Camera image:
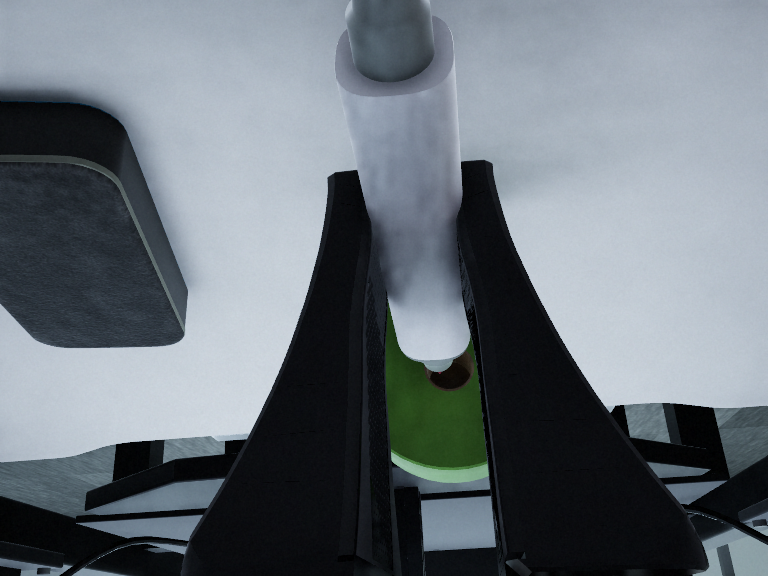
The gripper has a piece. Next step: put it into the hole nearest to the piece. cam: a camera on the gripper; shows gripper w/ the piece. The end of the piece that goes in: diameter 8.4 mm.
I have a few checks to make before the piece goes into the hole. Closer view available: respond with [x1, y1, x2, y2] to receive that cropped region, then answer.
[380, 320, 510, 450]
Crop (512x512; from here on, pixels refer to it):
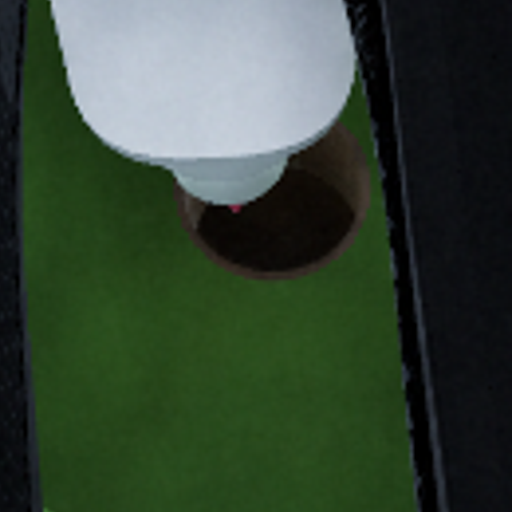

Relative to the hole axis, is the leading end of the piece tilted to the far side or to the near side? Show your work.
Leading end at (236, 207)
20 mm back along its center line: (214, 58)
If it were straight, that would be at (221, 96)
The difference has a component of 40.4 px to the far side
At about 16.35 px/mm, that's 40.4 / 16.35 = 2.5 mm
Its back end leans asin(2.5 / 20) = 7° that way, so its leading end points to the near side
=> near side

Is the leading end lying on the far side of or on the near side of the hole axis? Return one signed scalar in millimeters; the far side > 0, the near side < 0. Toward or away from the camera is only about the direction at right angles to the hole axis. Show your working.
Leading end at (236, 207), hole at (272, 186)
Gap along the axis ≈ 1.5 mm
Pushed straight in, it lands at (237, 215)
Its miss has a component of 24.3 px to the near side
Scale that way ≈ 14.99 px/mm
Offset = 24.3 / 14.99 = 1.6 mm
=> -1.6

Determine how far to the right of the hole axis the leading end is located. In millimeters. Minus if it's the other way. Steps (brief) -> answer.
Leading end at (236, 207), hole at (272, 186)
Gap along the axis ≈ 1.5 mm
Pushed straight in, it lands at (237, 215)
Its miss has a component of 37.7 px left
Scale that way ≈ 15.73 px/mm
Offset = 37.7 / 15.73 = 2.4 mm
=> -2.4
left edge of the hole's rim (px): (184, 196)
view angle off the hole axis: 19 deg
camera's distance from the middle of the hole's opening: 19.1 cm
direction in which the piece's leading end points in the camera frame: [0.12, 0.52, 0.84]
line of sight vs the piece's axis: 26 deg
